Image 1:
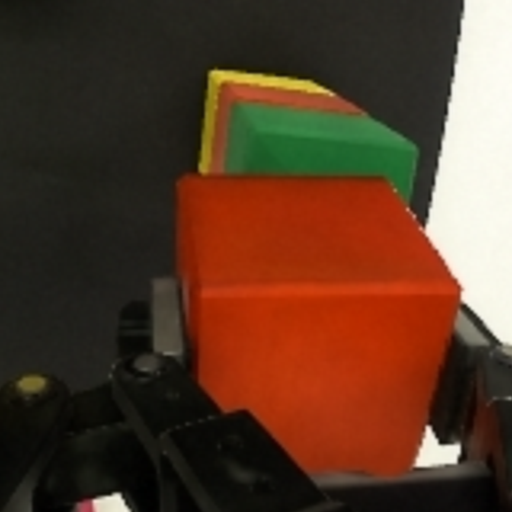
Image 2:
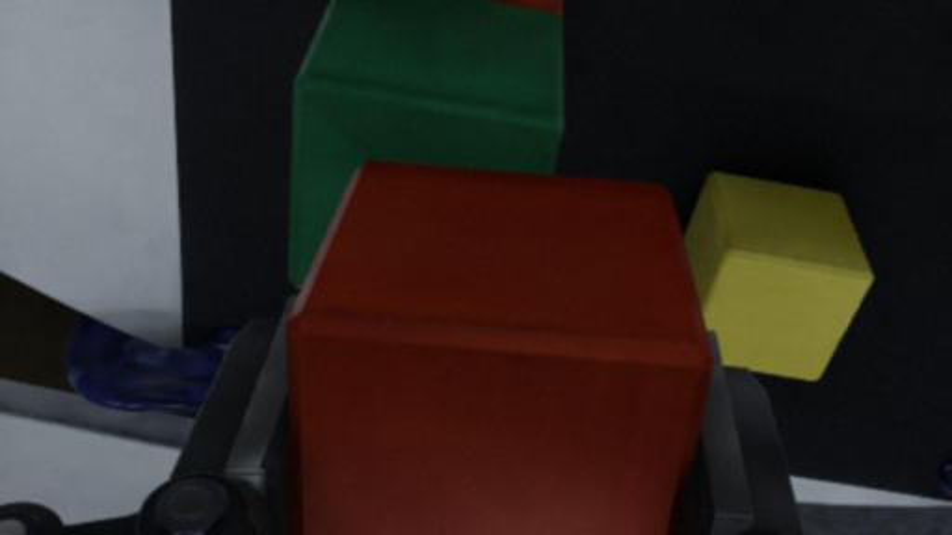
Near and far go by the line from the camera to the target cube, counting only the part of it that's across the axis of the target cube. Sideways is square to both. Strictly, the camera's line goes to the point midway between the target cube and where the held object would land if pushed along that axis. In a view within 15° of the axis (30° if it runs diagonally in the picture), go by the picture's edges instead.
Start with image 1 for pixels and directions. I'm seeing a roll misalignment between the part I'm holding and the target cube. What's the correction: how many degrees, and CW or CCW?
5.1° CW
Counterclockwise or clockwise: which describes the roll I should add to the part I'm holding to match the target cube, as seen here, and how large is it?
Clockwise, 5.1°.
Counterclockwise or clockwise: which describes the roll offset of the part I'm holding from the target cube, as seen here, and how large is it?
Counterclockwise, 5.1°.
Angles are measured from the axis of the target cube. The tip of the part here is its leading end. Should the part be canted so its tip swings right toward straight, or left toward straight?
Left
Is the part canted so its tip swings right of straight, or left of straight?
Right
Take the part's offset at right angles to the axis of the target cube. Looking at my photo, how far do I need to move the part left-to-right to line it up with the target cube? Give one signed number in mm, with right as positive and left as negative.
+16.8 mm
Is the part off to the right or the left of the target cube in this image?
The left
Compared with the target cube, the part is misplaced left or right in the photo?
Left
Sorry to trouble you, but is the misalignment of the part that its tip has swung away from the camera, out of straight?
No
